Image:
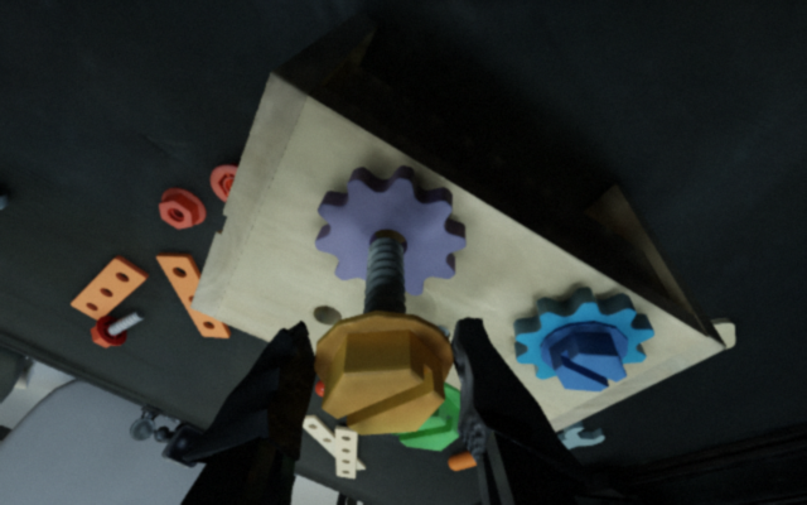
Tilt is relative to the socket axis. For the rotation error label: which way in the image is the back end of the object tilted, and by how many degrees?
Right, 7°
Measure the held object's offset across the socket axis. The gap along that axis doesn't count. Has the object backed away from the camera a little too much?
No
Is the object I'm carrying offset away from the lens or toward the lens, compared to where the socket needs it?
It's offset toward the lens.
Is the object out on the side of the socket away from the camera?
No
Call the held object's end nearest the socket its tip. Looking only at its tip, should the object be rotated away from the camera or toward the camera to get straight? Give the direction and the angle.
Toward the camera, 4°
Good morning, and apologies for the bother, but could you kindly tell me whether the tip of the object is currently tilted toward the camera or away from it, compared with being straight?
Away
